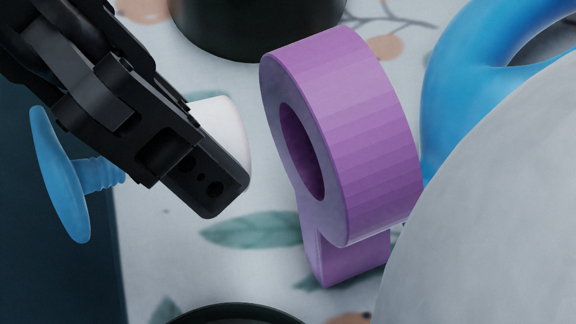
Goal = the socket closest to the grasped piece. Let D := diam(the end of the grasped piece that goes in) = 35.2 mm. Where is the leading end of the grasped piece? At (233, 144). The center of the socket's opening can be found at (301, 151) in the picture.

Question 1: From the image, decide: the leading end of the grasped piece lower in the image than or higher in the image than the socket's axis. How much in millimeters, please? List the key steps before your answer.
Leading end at (233, 144), socket at (301, 151)
Gap along the axis ≈ 21.1 mm
Pushed straight in, it lands at (287, 122)
Its miss has a component of 32.4 px up in the image
Scale that way ≈ 2.82 px/mm
Offset = 32.4 / 2.82 = 11.5 mm
So: higher, 11.5 mm
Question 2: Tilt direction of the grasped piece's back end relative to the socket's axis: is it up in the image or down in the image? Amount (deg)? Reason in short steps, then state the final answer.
Leading end at (233, 144)
50 mm back along its center line: (97, 174)
If it were straight, that would be at (101, 196)
The difference has a component of 21.8 px up in the image
At about 2.91 px/mm, that's 21.8 / 2.91 = 7.5 mm
Its back end leans asin(7.5 / 50) = 9° that way, so its leading end points down in the image
So: up, 9°
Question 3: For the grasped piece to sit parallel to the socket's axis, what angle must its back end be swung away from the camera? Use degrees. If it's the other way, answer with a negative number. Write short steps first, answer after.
If it were straight, the grasped piece would be seen about 79° from end-on
It's seen about 72° from end-on
Its back end leans 79 - 72 = 7° towards the camera, so its leading end points away from the camera
So: 7
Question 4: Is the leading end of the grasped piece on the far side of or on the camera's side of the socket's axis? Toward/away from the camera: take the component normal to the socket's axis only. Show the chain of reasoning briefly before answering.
Leading end at (233, 144), socket at (301, 151)
Gap along the axis ≈ 21.1 mm
Pushed straight in, it lands at (287, 122)
Its miss has a component of 1.8 px away from the camera
Scale that way ≈ 0.64 px/mm
Offset = 1.8 / 0.64 = 2.8 mm
So: far side
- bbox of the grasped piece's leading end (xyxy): [215, 95, 252, 192]
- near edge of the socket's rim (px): (313, 147)
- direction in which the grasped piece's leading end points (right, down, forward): [0.92, -0.21, 0.33]
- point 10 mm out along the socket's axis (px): (275, 162)
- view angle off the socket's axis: 77°
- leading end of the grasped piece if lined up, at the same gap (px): (247, 173)
